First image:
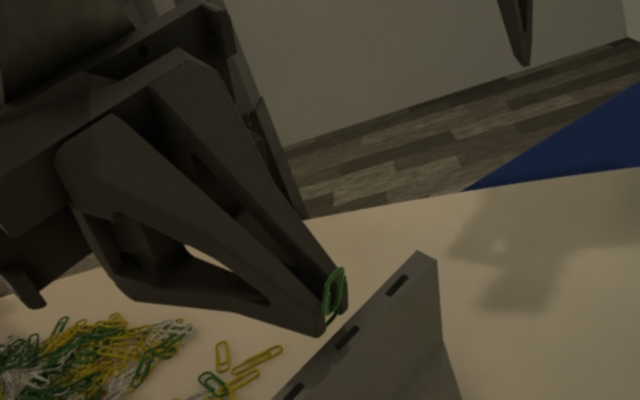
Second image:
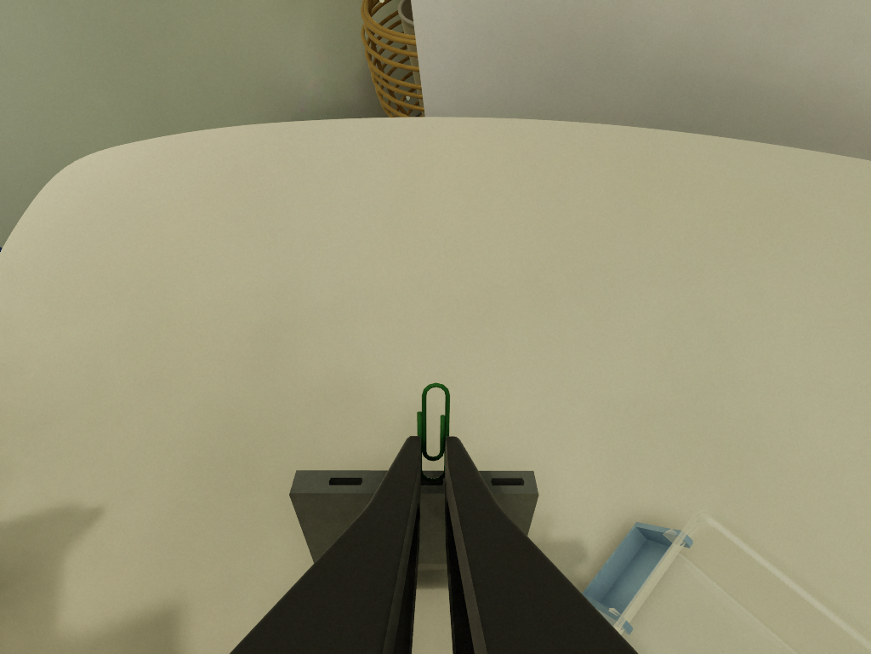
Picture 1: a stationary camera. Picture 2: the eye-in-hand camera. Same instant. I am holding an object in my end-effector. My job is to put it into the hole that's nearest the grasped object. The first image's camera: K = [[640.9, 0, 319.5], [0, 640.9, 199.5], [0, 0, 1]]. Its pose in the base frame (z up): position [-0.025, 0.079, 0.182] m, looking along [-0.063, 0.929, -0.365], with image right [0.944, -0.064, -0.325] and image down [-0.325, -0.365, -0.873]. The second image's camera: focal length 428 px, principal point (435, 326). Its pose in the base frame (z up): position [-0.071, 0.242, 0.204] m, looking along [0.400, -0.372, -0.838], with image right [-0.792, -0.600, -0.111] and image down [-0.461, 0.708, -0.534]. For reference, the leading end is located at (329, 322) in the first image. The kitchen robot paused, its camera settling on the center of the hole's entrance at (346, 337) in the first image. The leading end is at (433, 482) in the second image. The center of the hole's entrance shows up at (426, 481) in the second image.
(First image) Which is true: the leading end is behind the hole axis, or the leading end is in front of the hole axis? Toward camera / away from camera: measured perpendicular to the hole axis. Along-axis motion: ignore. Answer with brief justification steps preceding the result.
The first image: leading end at (329, 322), hole at (346, 337)
The second image: leading end at (433, 482), hole at (426, 481)
Let g be the gap along the axis, d the offset away from the first image's camera, and s the offset to the right in the first image
s ≈ -3.7 mm
In the first image it looks 5.0 mm out along the axis: 0.59 g + 0.81 d + 0.01 s = 5.0
In the second image it looks -0.2 mm out along the axis: 0.54 g - 0.67 d + 0.52 s = -0.2
Solving: g = 5.7 mm, d = 2.0 mm
Answer: behind
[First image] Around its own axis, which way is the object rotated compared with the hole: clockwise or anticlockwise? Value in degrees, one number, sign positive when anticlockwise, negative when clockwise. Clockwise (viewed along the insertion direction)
1
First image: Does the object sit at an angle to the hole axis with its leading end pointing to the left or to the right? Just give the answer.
left
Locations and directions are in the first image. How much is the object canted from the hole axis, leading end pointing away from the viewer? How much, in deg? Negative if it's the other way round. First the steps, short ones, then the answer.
Leading end at (329, 322)
20 mm back along its center line: (334, 288)
If it were straight, that would be at (316, 275)
The difference has a component of 14.7 px toward the viewer
At about 3.03 px/mm, that's 14.7 / 3.03 = 4.9 mm
Its back end leans asin(4.9 / 20) = 14° that way, so its leading end points away from the viewer
Answer: 14
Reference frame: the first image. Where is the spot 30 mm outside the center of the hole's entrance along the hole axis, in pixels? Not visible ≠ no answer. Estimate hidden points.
(329, 266)
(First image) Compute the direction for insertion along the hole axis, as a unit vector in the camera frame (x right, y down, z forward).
[0.17, 0.73, 0.66]
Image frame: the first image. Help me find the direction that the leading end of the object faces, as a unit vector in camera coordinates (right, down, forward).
[-0.05, 0.58, 0.81]
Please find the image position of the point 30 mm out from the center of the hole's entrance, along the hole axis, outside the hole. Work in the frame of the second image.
(426, 408)
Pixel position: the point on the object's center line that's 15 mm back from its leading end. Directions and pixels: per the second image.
(433, 433)
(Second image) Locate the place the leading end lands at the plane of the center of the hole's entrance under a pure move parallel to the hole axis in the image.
(432, 494)
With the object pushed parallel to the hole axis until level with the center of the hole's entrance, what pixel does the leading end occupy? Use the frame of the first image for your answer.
(332, 335)
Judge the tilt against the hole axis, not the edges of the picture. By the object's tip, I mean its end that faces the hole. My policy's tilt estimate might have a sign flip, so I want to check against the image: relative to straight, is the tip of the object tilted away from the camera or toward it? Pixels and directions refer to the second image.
The tip is tilted toward the camera.
